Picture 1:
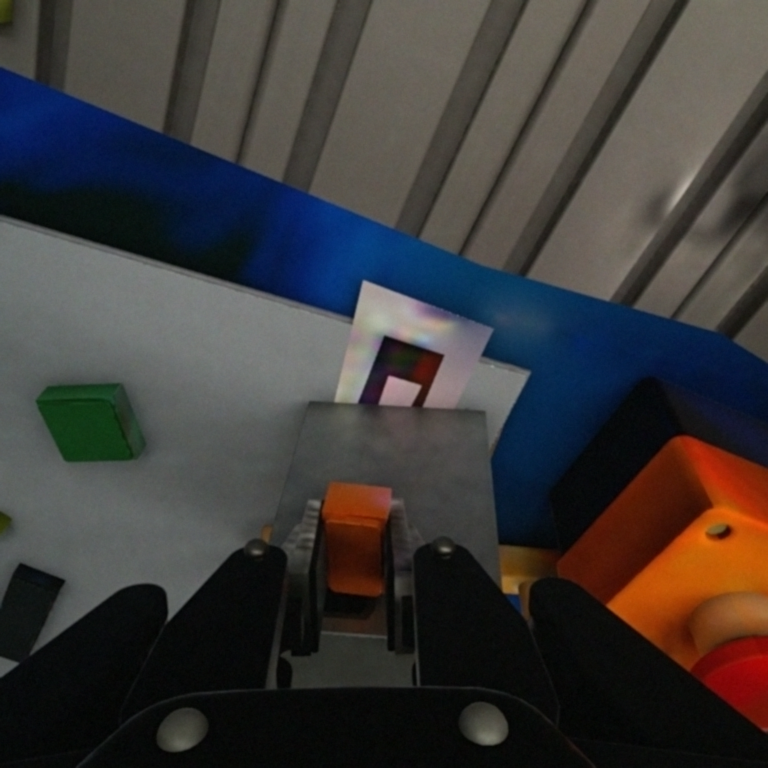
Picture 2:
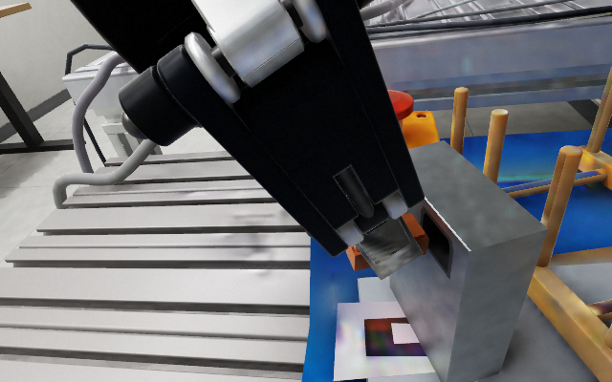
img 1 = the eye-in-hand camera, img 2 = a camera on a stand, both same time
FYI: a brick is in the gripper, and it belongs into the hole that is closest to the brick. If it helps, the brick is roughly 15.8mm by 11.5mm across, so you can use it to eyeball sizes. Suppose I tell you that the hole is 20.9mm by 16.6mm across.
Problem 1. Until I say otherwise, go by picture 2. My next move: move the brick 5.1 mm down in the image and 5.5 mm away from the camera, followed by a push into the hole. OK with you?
Not yet. That move goes the wrong way. Swing the brick's rear end 3° down in the image and 3° away from the camera, pivoting on its leading end. Twist it 3° counterclockwise, as seen from its rear end. Shift the brick 5.1 mm down in the image and 5.5 mm towards the camera. Then push it straight in.
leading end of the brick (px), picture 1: (358, 578)
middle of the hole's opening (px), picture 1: (331, 585)
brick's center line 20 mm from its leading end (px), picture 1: (357, 532)
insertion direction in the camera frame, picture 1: [-0.01, 0.82, 0.57]
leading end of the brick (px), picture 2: (419, 231)
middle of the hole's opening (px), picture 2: (435, 240)
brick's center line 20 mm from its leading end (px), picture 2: (375, 241)
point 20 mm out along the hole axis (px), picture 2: (389, 253)
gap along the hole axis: 2.9 mm
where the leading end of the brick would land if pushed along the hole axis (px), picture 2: (426, 230)
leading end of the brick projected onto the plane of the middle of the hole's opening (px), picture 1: (358, 585)

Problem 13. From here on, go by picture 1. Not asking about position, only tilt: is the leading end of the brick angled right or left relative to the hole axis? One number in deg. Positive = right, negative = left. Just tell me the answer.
+1
